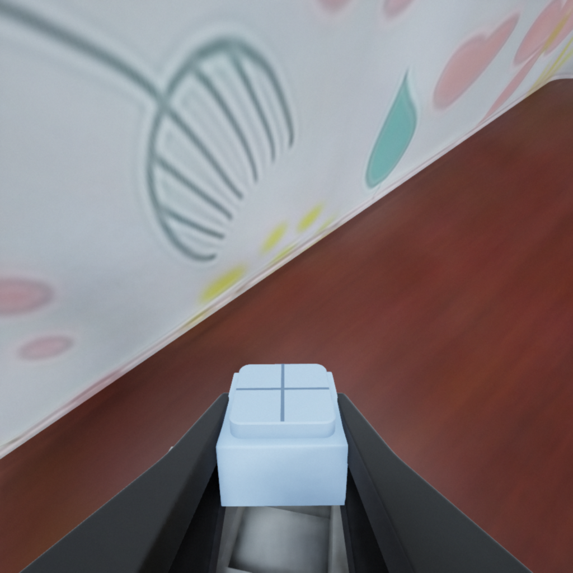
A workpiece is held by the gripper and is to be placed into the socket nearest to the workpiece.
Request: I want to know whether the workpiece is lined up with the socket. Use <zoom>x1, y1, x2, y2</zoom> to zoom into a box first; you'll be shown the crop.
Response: <zoom>120, 320, 370, 570</zoom>
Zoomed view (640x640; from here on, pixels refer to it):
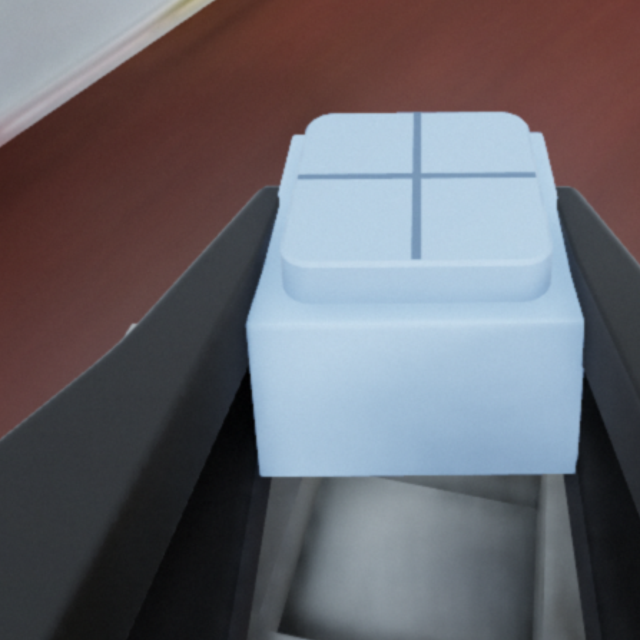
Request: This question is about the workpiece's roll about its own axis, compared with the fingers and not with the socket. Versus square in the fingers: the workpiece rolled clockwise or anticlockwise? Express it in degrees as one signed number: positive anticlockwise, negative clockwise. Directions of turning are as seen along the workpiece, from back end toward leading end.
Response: 1
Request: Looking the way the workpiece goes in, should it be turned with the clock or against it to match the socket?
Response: With it
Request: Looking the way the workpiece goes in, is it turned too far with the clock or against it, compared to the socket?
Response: Against it
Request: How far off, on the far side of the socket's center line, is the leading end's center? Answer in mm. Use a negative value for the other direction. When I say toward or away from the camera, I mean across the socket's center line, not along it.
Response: -2.1
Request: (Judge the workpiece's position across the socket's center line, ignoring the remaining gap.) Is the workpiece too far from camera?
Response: No
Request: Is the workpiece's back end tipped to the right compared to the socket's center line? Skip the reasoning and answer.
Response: no
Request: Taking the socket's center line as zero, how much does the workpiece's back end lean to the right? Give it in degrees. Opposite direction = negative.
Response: -4
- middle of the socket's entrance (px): [418, 520]
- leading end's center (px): [418, 350]
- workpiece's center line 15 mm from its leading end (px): [417, 244]
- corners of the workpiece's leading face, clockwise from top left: [300, 257], [537, 254], [577, 475], [258, 478]
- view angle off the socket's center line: 37 degrees
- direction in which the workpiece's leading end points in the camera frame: [0.01, 0.95, 0.32]
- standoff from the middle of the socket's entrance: 29.7 mm
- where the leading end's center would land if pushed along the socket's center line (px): [403, 534]
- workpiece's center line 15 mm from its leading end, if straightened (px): [427, 243]
